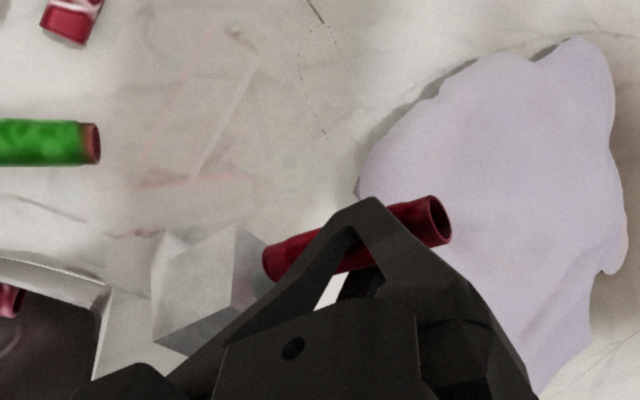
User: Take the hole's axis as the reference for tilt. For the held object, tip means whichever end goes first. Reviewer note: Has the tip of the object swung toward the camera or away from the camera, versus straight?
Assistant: The tip has swung 6° away from the camera.
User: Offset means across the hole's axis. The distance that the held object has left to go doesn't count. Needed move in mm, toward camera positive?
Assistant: 2 mm
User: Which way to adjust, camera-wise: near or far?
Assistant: Near.
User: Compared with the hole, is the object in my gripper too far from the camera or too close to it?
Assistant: It's too far from the camera.
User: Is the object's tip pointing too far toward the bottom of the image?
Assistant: No
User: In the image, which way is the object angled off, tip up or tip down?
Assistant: Tip up
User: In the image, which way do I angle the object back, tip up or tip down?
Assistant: Tip down
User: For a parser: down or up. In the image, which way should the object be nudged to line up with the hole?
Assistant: down
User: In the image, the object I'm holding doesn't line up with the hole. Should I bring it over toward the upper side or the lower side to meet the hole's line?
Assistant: lower
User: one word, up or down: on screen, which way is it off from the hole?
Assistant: up
